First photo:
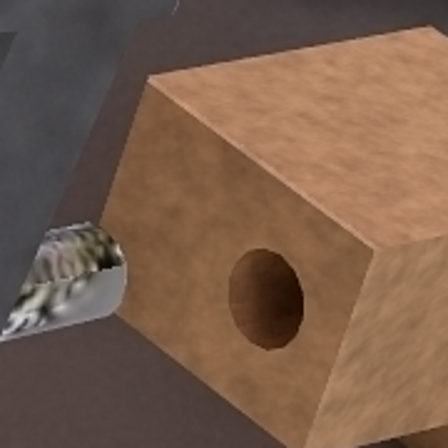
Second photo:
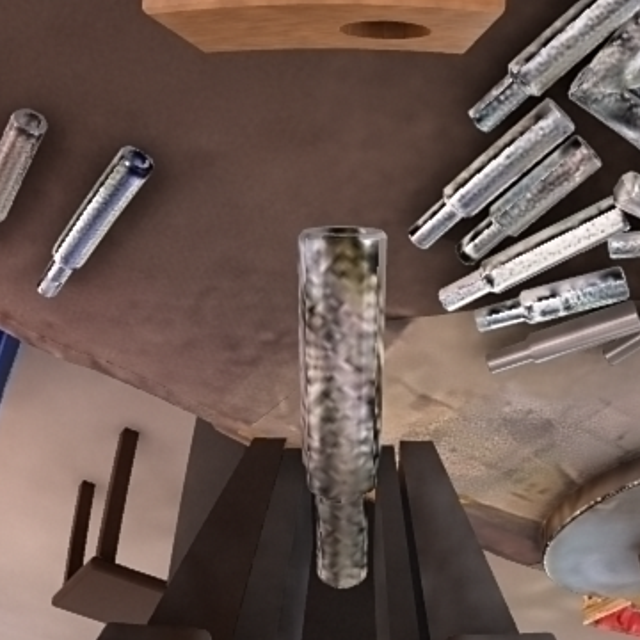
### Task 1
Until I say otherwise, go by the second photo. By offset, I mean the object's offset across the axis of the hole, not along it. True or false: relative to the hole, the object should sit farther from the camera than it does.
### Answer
True
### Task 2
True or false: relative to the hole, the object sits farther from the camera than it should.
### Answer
False
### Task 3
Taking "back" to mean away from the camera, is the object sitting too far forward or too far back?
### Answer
too far forward
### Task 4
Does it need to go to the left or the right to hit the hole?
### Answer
right
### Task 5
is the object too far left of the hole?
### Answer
yes
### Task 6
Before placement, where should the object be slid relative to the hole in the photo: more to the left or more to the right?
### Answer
It should be slid more to the right.
